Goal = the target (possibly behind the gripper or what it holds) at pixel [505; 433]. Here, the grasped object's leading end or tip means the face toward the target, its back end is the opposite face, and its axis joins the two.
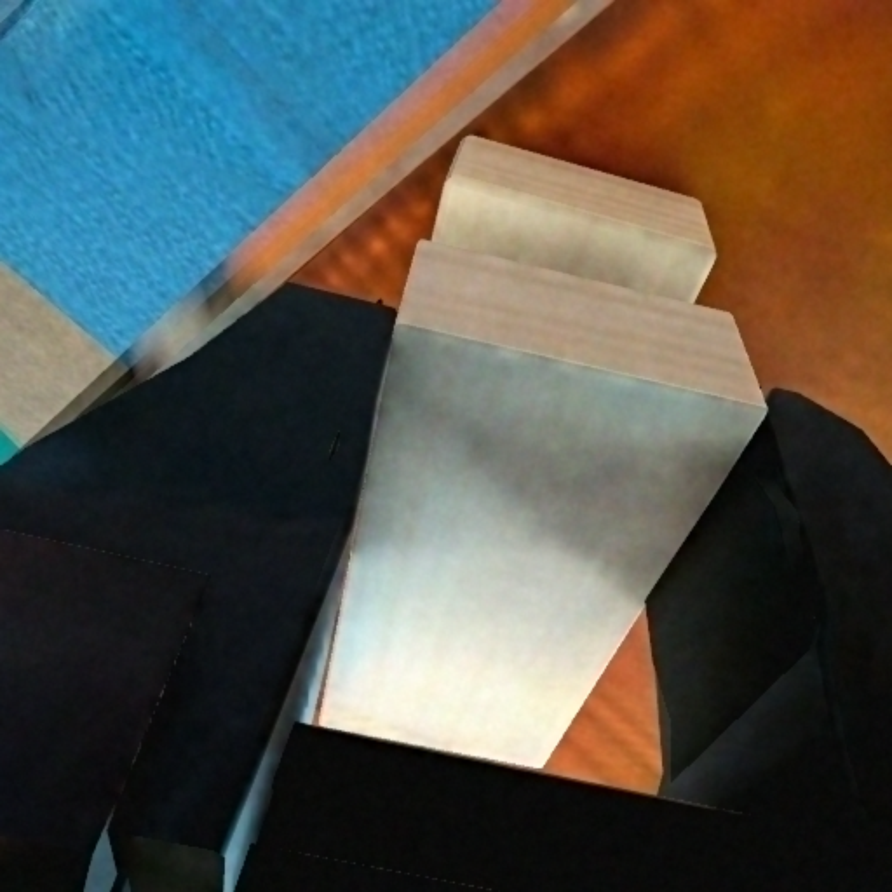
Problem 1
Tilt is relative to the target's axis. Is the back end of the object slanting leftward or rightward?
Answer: It slants rightward.
